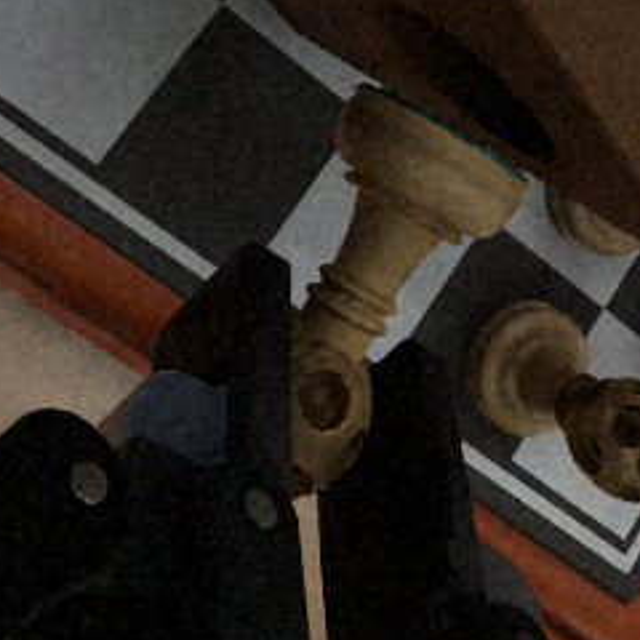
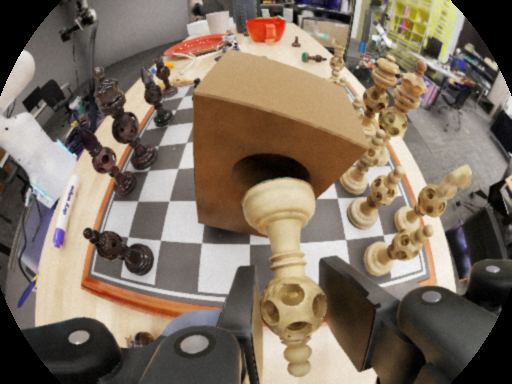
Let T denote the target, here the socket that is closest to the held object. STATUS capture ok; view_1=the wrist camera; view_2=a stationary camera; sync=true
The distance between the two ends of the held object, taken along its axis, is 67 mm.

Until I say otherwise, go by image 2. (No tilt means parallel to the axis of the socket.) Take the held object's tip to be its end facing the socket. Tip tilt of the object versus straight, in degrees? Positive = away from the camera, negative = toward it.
+2.2°

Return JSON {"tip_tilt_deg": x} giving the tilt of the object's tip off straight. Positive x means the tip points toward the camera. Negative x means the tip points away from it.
{"tip_tilt_deg": -2.2}

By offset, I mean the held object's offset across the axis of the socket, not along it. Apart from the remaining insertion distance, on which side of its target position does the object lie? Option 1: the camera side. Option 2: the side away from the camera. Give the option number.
2

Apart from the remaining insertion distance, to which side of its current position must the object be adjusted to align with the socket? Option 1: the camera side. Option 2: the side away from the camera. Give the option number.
1

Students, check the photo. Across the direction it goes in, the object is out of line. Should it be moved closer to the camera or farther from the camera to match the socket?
Closer

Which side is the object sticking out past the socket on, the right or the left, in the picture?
right

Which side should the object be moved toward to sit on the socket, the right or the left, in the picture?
left

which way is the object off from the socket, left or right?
right

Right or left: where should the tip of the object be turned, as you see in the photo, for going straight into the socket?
right

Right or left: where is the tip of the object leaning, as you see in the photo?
left
